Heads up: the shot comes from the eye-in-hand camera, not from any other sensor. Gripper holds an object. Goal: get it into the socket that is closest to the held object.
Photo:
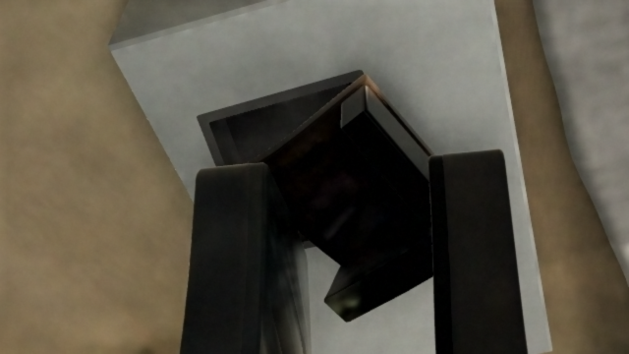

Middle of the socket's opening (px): [305, 173]
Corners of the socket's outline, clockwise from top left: [201, 121], [355, 82], [400, 221], [265, 249]
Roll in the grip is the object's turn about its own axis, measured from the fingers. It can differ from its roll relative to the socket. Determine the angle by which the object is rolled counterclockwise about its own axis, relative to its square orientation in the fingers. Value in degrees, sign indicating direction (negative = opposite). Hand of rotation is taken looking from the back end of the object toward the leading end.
29.9
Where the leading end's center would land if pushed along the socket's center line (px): [359, 138]
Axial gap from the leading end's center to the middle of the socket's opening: 8.6 mm
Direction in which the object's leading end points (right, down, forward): [0.05, -0.55, 0.83]
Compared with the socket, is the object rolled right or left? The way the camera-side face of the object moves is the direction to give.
Left
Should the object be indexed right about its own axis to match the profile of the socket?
Yes
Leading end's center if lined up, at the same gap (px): [304, 220]
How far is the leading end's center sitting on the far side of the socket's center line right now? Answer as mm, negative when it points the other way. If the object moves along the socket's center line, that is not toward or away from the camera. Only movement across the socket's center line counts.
-5.4
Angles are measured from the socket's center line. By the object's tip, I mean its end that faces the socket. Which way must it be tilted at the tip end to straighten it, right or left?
left
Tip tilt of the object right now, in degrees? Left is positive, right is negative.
-1.6°
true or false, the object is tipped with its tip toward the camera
false
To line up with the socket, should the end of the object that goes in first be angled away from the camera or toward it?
toward
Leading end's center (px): [361, 184]
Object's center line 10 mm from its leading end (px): [362, 241]
